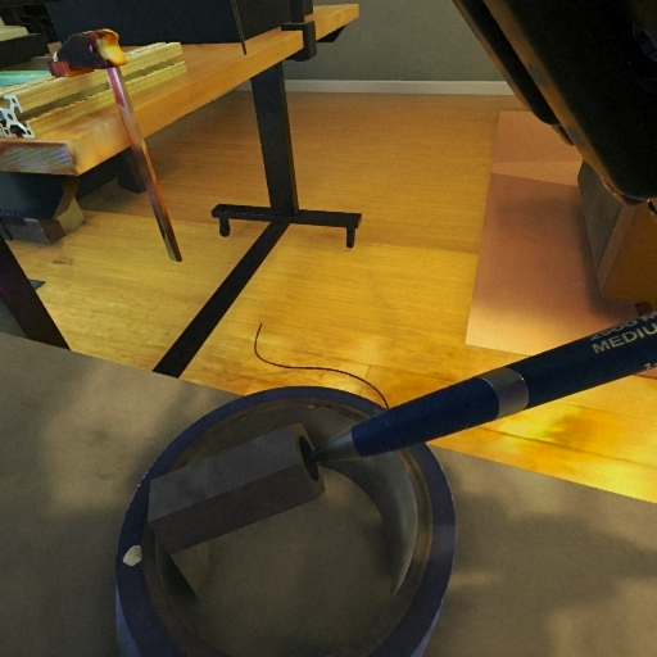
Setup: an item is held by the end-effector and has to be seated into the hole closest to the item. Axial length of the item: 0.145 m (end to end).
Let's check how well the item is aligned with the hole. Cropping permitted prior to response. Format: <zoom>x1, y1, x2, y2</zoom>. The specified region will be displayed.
<zoom>240, 340, 450, 550</zoom>
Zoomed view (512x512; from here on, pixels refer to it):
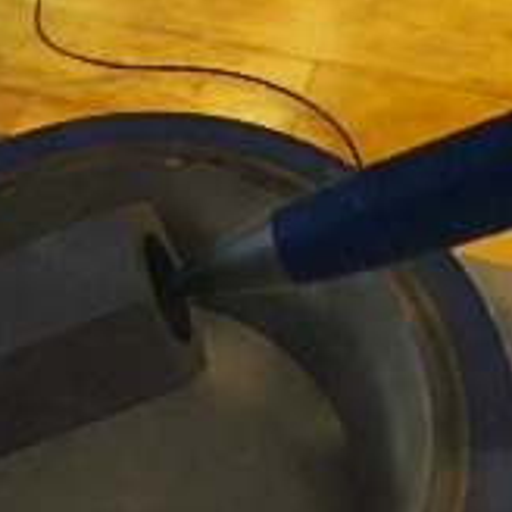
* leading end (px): (179, 284)
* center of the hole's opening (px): (168, 287)
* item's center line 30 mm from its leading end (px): (430, 198)
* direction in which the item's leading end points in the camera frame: [-0.86, 0.39, 0.34]
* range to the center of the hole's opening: 12.2 cm
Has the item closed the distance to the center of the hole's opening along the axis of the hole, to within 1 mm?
yes
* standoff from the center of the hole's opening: 1 mm
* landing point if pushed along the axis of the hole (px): (172, 287)
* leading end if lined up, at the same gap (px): (175, 285)
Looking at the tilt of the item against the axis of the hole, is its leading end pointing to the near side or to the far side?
far side
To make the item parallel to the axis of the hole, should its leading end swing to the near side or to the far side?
near side
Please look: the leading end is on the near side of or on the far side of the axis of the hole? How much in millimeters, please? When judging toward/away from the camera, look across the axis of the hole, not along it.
far side, 2 mm
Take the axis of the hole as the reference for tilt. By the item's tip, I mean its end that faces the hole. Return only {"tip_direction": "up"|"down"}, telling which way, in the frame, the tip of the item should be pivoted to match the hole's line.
{"tip_direction": "down"}
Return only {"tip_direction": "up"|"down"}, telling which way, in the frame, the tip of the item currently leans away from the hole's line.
{"tip_direction": "up"}
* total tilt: 14 degrees
